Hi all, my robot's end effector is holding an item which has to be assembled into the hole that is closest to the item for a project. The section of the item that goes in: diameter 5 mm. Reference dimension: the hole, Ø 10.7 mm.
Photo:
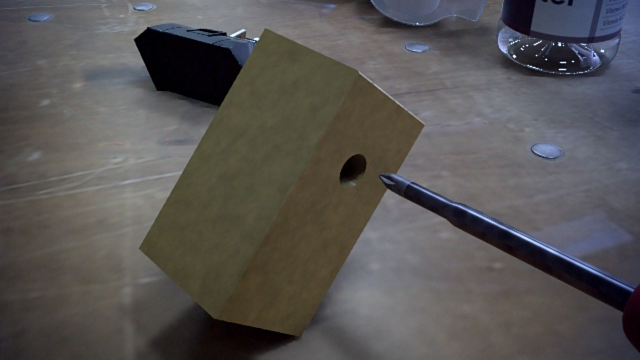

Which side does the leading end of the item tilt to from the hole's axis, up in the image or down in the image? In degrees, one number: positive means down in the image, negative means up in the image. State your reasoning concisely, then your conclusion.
Leading end at x=380, y=176
50 mm back along its center line: x=534, y=252
If it were straight, that would be at x=533, y=263
The difference has a component of 9.9 px up in the image
At about 4.28 px/mm, that's 9.9 / 4.28 = 2.3 mm
Its rear end leans asin(2.3 / 50) = 3° that way, so its leading end points down in the image
Answer: 3

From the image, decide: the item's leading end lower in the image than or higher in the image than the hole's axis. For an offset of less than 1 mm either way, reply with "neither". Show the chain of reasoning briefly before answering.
Leading end at x=380, y=176, hole at x=353, y=171
Gap along the axis ≈ 8.8 mm
Pushed straight in, it lands at x=358, y=163
Its miss has a component of 9.6 px up in the image
Scale that way ≈ 3.51 px/mm
Offset = 9.6 / 3.51 = 2.7 mm
Answer: Higher

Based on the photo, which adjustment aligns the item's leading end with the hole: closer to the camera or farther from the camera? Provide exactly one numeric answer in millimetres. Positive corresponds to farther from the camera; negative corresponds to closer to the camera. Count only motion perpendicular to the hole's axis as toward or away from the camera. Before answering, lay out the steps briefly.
Leading end at x=380, y=176, hole at x=353, y=171
Gap along the axis ≈ 8.8 mm
Pushed straight in, it lands at x=358, y=163
Its miss has a component of 1.0 px farther from the camera
Scale that way ≈ 2.09 px/mm
Offset = 1.0 / 2.09 = 0.5 mm
Answer: -0.5

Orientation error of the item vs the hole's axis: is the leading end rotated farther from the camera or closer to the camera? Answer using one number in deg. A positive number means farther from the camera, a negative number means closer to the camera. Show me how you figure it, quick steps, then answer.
If it were straight, the item would be seen about 55° from end-on
It's seen about 53° from end-on
Its rear end leans 55 - 53 = 2° closer to the camera, so its leading end points farther from the camera
Answer: 2
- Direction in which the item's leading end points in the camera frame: [-0.66, -0.36, 0.66]
